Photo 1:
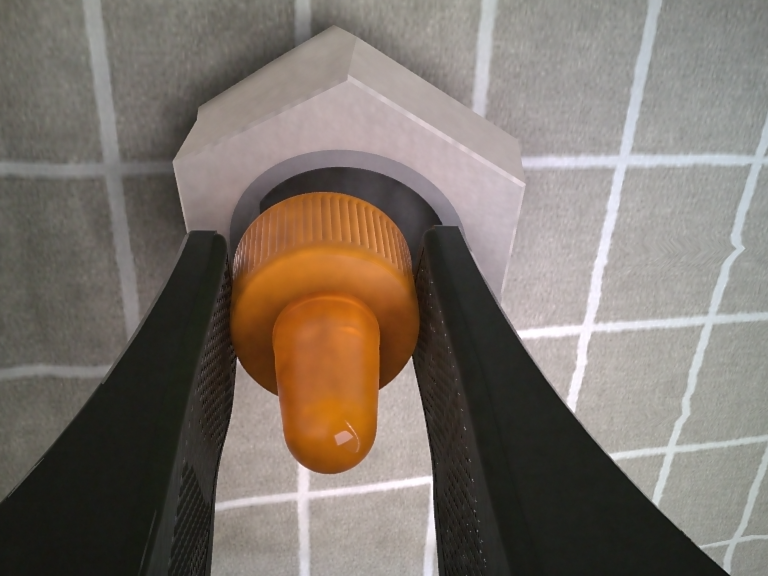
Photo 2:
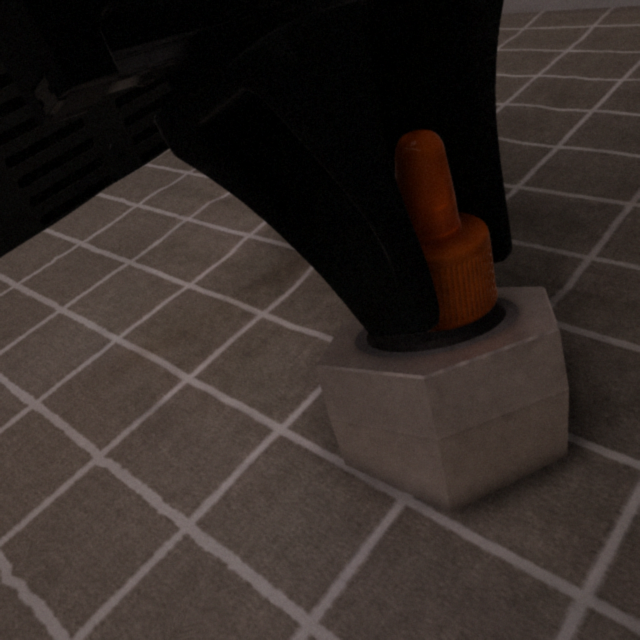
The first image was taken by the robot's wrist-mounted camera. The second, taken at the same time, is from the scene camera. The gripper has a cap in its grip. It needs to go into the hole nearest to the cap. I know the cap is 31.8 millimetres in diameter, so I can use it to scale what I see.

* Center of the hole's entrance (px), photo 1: [347, 254]
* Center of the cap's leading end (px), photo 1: [323, 273]
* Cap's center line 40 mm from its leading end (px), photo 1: [332, 421]
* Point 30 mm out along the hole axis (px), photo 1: [327, 377]
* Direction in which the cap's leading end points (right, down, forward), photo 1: [-0.11, -0.49, 0.87]
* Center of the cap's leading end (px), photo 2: [437, 299]
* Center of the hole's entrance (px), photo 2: [434, 323]
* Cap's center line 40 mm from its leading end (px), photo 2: [419, 157]
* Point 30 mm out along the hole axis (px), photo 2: [410, 215]
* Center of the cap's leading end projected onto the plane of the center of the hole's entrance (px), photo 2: [441, 318]
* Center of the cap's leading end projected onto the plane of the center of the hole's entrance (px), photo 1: [327, 254]

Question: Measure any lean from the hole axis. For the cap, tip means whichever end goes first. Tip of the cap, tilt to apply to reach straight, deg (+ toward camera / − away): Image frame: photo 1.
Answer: 14°

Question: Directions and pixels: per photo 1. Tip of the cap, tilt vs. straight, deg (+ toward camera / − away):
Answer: -14°

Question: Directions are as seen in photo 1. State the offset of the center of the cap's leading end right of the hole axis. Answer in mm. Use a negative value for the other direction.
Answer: -3.7

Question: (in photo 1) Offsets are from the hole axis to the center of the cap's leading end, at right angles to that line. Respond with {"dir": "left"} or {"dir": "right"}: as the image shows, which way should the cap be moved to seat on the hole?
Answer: {"dir": "right"}

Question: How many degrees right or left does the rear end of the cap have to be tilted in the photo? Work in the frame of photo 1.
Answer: 7° left.

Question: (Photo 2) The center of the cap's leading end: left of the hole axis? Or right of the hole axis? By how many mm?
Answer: Right, 2.1 mm

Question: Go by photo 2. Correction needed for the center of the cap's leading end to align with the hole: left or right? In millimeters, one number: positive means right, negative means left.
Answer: -2.1

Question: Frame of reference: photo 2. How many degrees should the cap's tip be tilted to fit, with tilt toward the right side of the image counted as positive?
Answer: 4°
